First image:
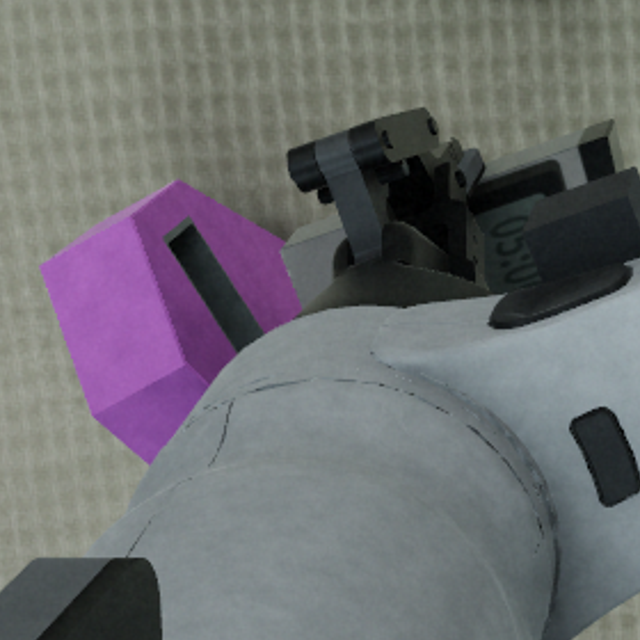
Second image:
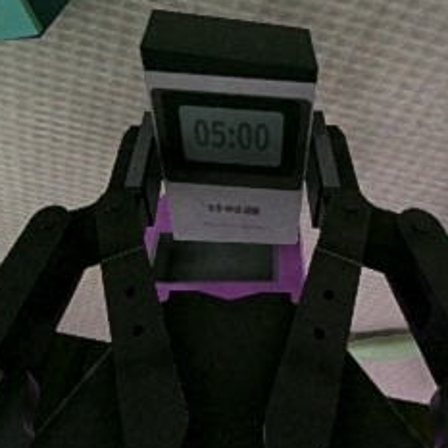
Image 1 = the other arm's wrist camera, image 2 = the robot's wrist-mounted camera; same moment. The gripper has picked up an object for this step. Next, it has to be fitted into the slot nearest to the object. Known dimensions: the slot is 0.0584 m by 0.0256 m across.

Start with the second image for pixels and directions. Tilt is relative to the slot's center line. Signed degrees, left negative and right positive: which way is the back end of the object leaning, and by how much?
+10°
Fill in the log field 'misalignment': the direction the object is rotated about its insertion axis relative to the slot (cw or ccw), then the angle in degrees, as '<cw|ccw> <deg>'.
ccw 2
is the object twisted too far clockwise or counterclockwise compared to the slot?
counterclockwise
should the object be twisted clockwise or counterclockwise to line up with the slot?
clockwise
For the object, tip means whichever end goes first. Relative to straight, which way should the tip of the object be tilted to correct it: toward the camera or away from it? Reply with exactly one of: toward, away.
toward
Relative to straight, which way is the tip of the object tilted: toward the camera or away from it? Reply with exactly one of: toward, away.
away
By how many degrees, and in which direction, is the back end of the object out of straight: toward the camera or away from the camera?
6°, toward the camera
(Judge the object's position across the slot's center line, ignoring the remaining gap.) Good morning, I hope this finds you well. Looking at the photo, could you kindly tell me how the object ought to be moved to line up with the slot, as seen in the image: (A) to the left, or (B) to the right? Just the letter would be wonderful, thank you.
A
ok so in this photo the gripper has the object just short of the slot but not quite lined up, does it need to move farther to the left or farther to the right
farther to the left
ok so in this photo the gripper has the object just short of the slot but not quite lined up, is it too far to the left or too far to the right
too far to the right
